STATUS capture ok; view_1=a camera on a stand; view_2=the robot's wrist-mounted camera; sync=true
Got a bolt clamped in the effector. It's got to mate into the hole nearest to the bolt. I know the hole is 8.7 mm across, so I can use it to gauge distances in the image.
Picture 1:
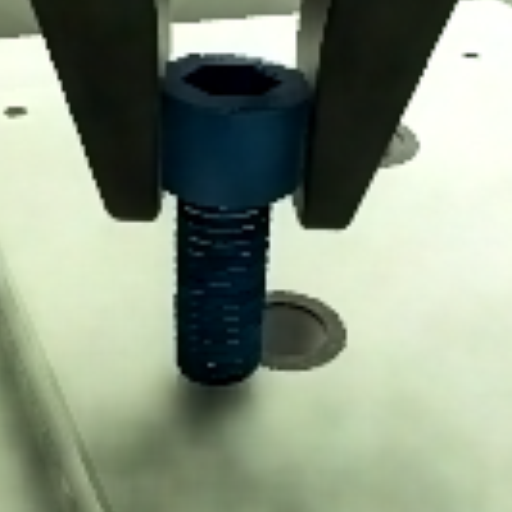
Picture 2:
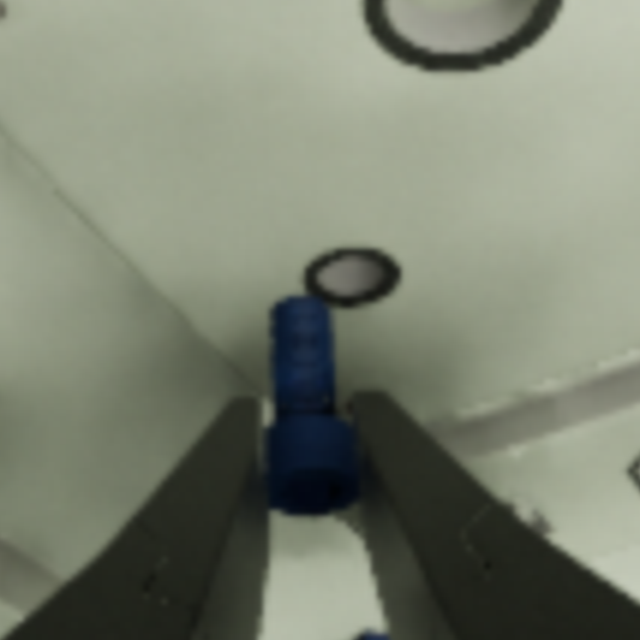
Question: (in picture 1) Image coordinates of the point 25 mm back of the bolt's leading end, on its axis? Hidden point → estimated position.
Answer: (232, 125)

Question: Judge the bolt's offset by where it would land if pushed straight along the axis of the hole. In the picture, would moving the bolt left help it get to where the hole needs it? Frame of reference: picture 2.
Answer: No

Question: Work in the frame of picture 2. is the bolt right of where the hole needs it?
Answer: no

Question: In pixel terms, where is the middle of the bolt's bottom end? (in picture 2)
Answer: (301, 312)

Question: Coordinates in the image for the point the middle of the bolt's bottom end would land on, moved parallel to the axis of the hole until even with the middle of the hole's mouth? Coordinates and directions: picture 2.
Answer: (301, 308)

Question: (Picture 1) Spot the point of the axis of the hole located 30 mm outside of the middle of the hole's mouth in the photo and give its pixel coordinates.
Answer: (317, 54)

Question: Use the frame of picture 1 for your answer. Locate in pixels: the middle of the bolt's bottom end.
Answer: (217, 360)

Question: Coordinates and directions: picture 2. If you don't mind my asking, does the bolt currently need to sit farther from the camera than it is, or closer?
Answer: closer

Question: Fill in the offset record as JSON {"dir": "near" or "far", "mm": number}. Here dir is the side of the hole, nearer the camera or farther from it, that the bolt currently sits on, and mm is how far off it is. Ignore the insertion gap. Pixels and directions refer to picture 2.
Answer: {"dir": "far", "mm": 6.0}

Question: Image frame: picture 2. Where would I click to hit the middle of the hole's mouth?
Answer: (351, 278)

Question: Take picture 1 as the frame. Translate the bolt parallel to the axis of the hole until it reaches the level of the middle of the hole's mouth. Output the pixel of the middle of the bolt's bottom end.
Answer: (217, 365)

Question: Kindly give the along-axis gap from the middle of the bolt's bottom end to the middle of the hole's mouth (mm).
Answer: 0.7 mm

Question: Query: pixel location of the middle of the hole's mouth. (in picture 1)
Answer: (284, 328)

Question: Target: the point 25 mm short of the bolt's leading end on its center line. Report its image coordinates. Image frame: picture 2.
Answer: (311, 468)

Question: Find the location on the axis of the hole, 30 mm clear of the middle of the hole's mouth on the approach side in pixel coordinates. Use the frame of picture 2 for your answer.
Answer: (370, 471)
